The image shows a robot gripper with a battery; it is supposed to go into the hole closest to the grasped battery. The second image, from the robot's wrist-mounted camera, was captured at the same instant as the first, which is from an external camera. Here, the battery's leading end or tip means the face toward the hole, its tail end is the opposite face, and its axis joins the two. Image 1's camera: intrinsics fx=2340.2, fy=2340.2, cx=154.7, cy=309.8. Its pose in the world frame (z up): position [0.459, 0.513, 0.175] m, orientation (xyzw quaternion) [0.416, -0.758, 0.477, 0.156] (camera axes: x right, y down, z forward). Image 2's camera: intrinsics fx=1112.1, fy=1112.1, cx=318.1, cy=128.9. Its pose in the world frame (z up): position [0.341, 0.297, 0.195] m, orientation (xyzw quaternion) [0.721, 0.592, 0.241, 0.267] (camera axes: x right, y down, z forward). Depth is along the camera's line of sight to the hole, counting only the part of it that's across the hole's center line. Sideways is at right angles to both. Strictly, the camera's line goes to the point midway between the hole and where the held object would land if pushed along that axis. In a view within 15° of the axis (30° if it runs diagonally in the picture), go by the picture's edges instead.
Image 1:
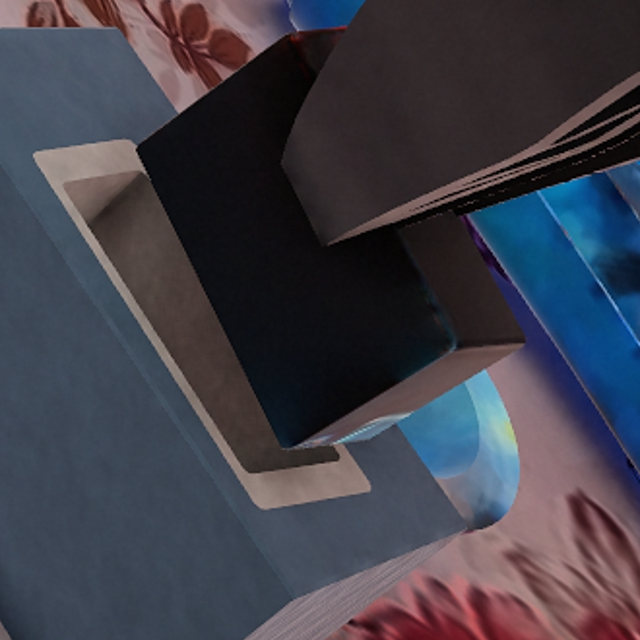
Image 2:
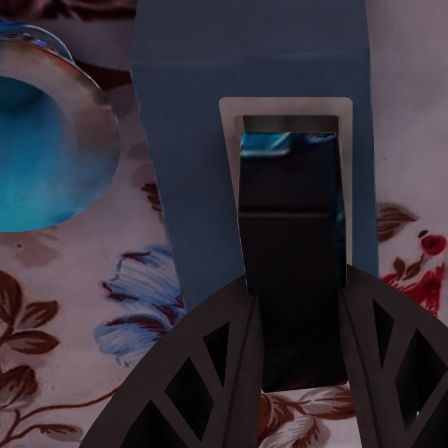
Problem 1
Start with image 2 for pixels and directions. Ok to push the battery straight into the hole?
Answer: Not yet. Swing the battery's tail end 8.1° away from the viewer, pivoting on its leading end. Move the battery 1.7 mm away from the viewer. Then guide it straight in.
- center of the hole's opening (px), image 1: (196, 320)
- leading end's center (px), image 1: (243, 294)
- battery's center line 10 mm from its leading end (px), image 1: (304, 253)
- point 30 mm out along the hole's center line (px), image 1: (363, 167)
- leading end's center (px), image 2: (298, 217)
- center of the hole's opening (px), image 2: (296, 195)
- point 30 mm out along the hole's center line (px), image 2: (299, 312)
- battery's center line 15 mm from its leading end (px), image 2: (299, 267)
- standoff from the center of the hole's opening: 7.6 mm
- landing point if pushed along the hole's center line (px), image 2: (297, 189)
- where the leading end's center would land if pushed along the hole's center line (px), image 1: (202, 332)
